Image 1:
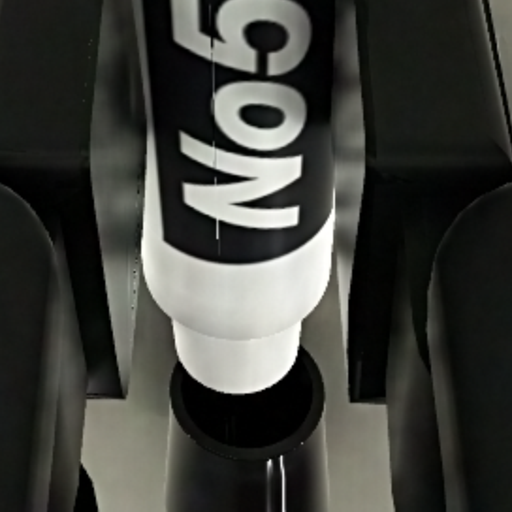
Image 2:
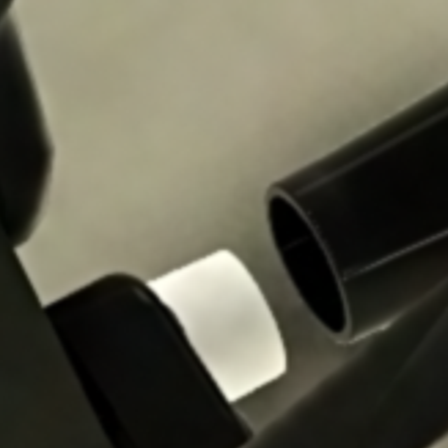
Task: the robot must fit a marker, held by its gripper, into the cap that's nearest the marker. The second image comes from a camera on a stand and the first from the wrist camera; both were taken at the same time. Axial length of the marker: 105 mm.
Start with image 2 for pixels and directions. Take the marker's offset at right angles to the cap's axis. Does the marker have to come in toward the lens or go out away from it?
in
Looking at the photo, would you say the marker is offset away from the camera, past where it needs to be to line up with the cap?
Yes
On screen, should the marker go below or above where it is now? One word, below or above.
above
